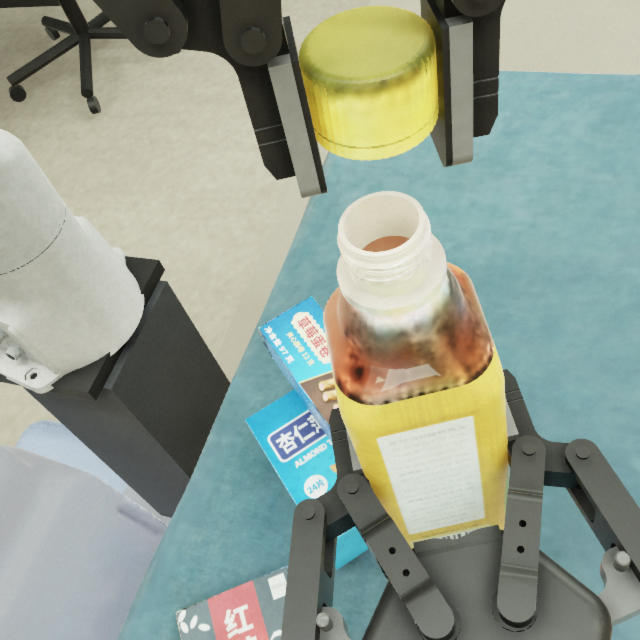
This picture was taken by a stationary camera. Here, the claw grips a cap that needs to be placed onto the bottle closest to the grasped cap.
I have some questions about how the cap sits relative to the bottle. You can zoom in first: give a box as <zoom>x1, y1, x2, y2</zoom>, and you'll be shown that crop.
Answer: <zoom>270, 0, 600, 330</zoom>
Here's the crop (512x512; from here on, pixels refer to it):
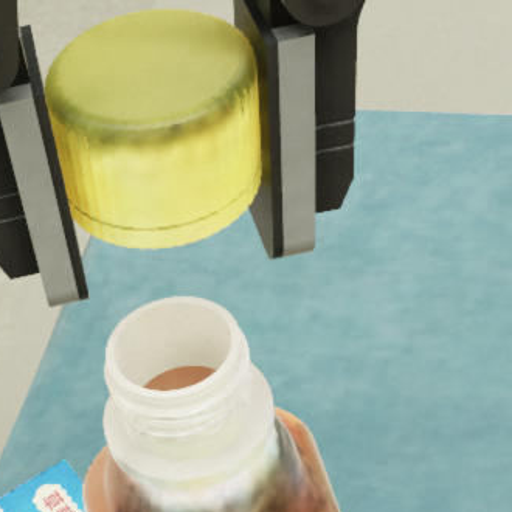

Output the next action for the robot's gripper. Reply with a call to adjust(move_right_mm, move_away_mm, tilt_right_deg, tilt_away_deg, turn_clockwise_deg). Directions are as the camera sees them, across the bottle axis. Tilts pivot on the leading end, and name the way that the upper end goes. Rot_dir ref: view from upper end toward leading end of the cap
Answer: adjust(-3.8, -0.6, -3, 0, 0)
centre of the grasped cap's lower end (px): x=162, y=184
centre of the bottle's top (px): x=172, y=345
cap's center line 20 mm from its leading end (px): x=148, y=71
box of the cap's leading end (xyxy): [65, 123, 261, 252]
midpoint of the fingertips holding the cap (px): x=166, y=216
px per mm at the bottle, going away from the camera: 4.0
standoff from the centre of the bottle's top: 35.2 mm
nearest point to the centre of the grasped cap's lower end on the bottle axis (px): x=138, y=192
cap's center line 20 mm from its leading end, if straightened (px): x=140, y=73
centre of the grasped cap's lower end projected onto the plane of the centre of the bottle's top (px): x=192, y=338
